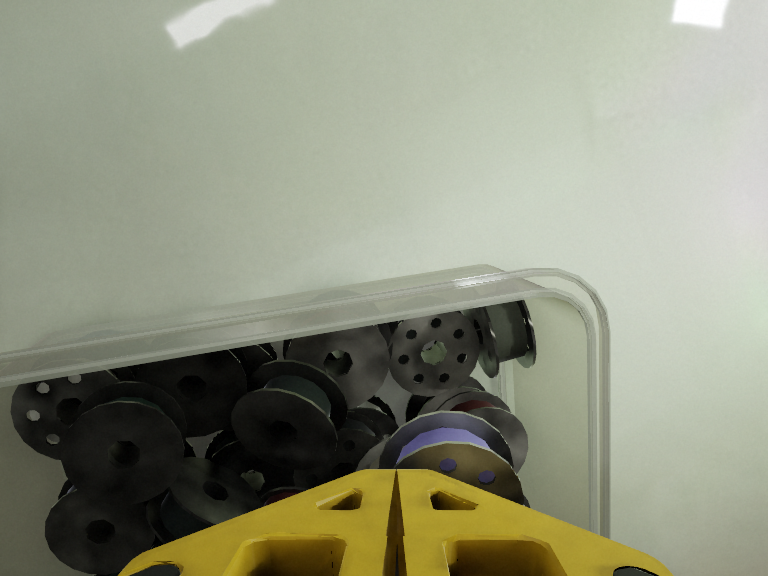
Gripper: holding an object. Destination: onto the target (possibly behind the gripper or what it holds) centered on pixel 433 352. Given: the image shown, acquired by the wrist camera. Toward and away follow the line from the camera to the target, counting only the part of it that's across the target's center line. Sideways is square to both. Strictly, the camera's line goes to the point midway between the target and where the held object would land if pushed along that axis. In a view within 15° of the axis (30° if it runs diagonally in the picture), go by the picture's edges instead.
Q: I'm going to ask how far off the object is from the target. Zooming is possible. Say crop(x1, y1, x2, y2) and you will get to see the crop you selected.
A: crop(160, 176, 560, 576)
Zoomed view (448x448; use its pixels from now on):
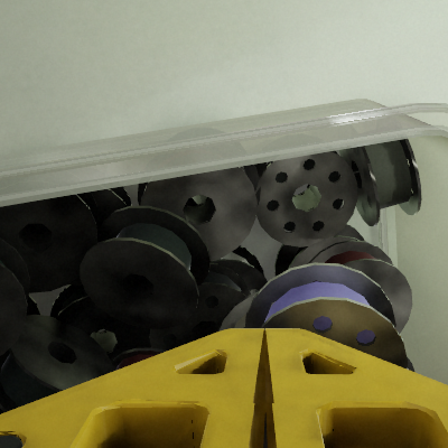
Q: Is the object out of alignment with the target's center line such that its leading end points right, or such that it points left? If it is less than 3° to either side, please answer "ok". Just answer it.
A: Right
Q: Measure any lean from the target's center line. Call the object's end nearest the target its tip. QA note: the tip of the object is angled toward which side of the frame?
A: Right
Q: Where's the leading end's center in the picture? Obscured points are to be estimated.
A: (319, 328)
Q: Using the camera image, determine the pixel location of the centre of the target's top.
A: (306, 197)
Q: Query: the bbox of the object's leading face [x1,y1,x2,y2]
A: [245, 263, 394, 389]
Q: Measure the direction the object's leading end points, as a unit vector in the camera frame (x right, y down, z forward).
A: [-0.01, -0.35, 0.94]
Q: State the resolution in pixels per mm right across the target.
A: 5.1
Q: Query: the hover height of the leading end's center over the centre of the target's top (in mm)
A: 43.6 mm
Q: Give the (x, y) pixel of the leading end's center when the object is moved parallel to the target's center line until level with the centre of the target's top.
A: (257, 207)
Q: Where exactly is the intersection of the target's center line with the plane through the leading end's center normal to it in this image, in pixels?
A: (387, 314)
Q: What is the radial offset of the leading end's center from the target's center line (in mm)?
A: 9.9 mm
